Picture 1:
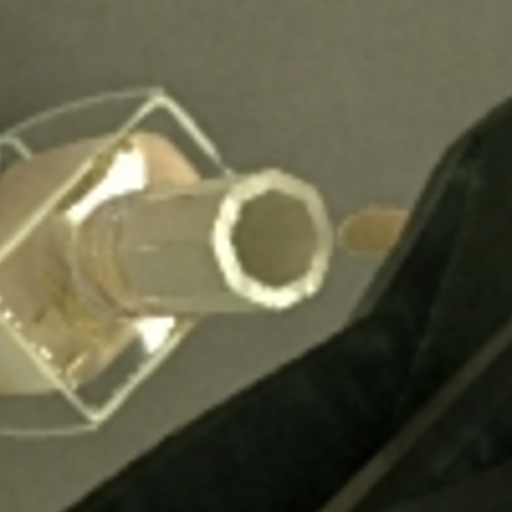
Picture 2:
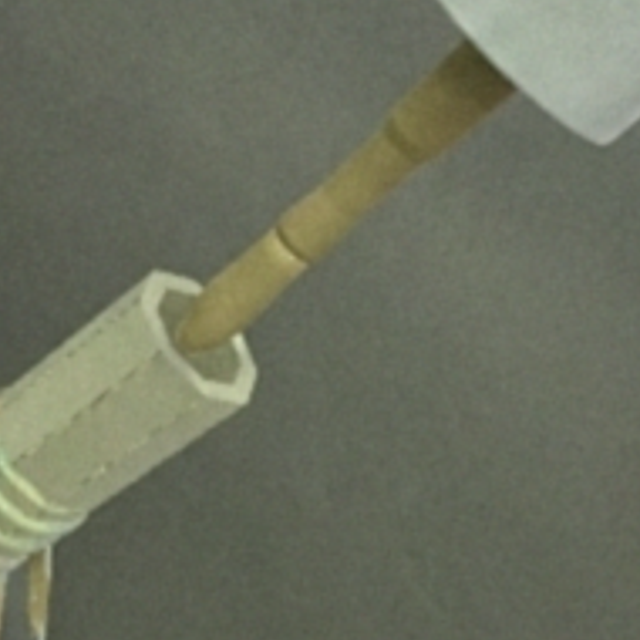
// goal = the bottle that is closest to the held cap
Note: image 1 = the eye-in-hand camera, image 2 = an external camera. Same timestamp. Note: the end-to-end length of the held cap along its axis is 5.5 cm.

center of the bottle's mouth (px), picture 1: (274, 238)
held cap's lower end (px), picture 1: (350, 230)
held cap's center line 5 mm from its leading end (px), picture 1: (380, 232)
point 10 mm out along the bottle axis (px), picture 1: (338, 231)
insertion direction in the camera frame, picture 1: [-0.59, 0.11, 0.80]
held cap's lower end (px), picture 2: (185, 343)
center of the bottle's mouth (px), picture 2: (200, 336)
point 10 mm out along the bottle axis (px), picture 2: (307, 255)
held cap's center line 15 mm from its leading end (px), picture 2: (352, 191)
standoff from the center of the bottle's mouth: 2.0 mm
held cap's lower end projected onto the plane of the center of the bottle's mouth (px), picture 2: (164, 359)
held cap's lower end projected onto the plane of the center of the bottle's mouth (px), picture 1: (337, 231)
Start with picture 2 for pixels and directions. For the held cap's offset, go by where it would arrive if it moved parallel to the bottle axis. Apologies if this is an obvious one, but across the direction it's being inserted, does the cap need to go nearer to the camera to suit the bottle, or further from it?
further
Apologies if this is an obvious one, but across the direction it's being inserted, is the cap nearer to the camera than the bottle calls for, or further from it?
nearer
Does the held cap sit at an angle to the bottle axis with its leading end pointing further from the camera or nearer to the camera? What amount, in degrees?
4 degrees nearer
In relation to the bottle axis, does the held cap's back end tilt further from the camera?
yes
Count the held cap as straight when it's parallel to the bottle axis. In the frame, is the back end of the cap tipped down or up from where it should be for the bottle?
up
